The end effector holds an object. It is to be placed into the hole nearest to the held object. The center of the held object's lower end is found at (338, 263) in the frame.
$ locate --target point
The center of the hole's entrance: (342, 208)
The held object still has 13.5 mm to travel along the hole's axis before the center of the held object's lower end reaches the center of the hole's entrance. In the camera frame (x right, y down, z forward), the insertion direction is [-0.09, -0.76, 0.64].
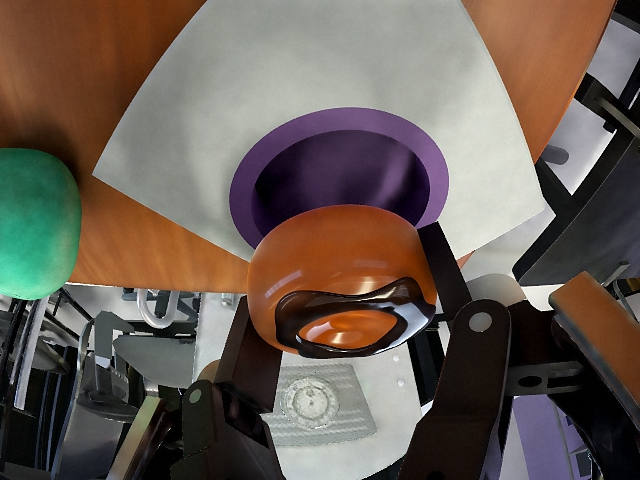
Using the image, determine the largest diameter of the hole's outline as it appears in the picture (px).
180

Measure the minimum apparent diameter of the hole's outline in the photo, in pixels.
130

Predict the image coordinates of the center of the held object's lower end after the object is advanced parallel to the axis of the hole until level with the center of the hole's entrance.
(333, 233)

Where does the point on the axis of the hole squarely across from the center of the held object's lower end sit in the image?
(348, 238)

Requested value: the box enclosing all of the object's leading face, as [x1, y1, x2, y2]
[253, 201, 420, 304]

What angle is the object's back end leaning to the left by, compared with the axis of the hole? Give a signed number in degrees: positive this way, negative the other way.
0

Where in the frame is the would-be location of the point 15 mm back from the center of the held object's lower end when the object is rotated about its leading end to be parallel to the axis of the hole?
(343, 301)

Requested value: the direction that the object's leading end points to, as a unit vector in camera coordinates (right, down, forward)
[-0.08, -0.76, 0.65]

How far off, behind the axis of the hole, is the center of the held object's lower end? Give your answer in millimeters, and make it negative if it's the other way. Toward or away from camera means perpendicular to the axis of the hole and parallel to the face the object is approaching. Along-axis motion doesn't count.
12.3

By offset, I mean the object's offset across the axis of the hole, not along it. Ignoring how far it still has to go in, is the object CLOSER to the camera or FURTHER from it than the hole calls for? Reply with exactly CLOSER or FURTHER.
FURTHER

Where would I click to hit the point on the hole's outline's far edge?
(350, 260)

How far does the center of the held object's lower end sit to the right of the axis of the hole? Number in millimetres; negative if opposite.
-4.5

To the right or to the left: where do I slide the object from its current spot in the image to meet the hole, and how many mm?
To the right, 4.5 mm
